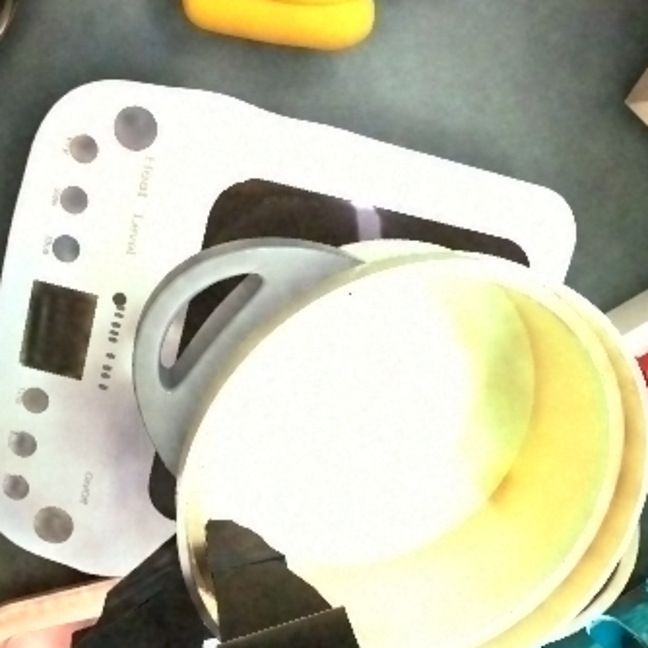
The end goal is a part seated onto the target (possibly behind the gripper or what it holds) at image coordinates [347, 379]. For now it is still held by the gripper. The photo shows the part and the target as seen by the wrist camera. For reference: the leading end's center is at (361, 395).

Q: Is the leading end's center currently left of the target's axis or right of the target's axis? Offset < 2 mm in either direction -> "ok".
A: ok
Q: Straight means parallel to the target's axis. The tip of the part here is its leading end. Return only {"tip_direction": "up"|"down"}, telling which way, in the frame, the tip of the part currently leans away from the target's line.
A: {"tip_direction": "up"}
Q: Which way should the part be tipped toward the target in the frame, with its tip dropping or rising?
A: dropping
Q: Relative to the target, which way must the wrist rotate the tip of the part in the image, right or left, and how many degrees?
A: Left, 3.7 degrees
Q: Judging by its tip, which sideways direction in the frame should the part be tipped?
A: Left
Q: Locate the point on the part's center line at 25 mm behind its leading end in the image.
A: (387, 435)
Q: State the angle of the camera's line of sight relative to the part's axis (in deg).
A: 30.8
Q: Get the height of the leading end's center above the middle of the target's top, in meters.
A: 0.0156
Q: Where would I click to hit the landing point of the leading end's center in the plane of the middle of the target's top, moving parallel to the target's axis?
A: (344, 376)
